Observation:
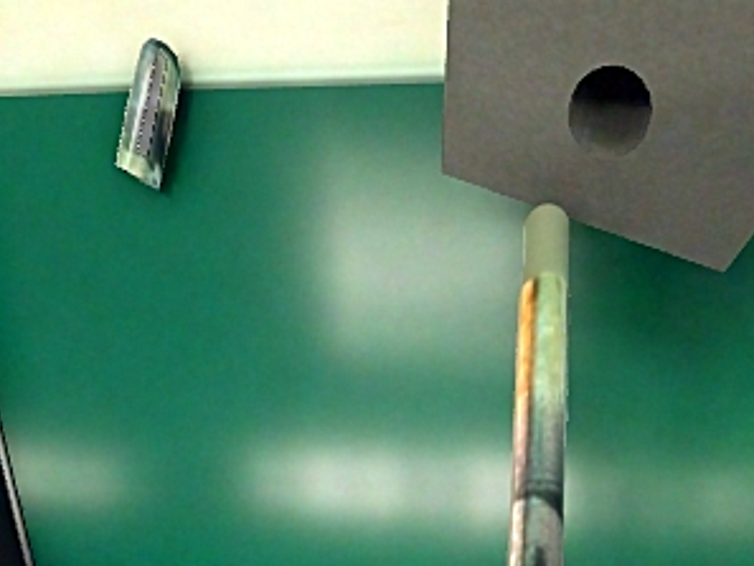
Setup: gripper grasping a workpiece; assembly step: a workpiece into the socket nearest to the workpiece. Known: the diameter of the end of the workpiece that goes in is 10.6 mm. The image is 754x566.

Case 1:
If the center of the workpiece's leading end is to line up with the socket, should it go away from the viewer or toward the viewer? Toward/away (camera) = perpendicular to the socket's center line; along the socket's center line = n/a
Toward

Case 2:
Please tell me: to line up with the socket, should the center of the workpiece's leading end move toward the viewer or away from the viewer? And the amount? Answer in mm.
Toward, 18 mm

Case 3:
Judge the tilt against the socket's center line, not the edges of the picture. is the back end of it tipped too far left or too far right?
right

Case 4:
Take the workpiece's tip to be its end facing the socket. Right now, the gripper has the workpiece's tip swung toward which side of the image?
Left
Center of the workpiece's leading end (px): [546, 221]
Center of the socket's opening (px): [608, 115]
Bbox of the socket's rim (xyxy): [567, 65, 651, 159]
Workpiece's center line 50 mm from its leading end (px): [539, 436]
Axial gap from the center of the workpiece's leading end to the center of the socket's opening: 7 mm
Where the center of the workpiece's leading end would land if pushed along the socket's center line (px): [554, 194]
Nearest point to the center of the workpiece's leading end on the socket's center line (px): [600, 146]
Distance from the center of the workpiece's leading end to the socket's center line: 19 mm
